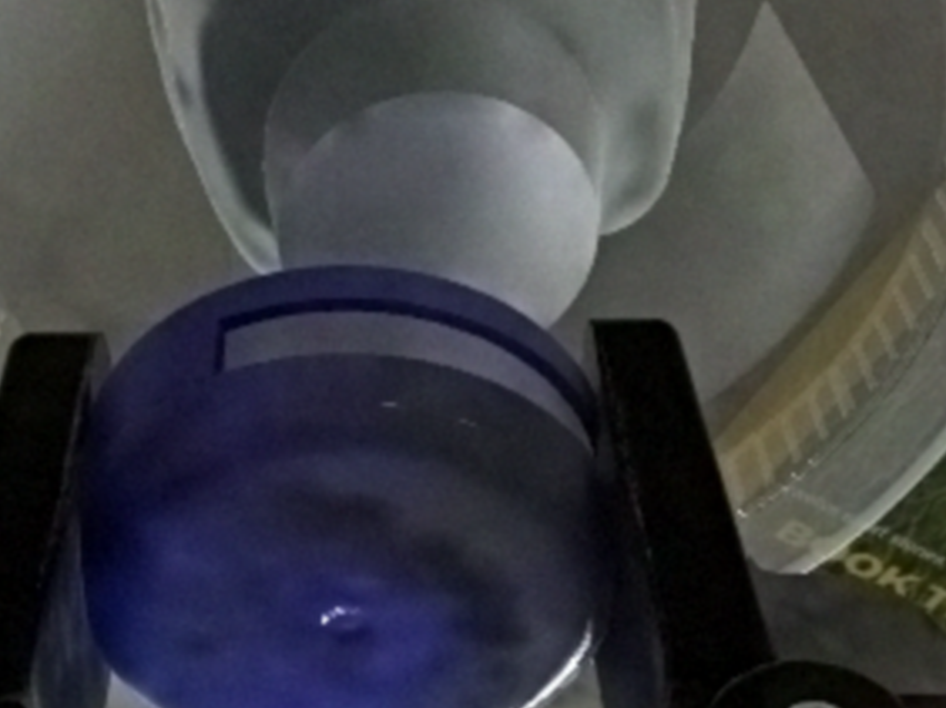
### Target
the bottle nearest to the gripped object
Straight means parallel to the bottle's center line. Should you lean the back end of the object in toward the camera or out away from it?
toward

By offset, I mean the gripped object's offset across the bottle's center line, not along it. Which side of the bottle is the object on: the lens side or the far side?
the lens side

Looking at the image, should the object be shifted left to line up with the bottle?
No
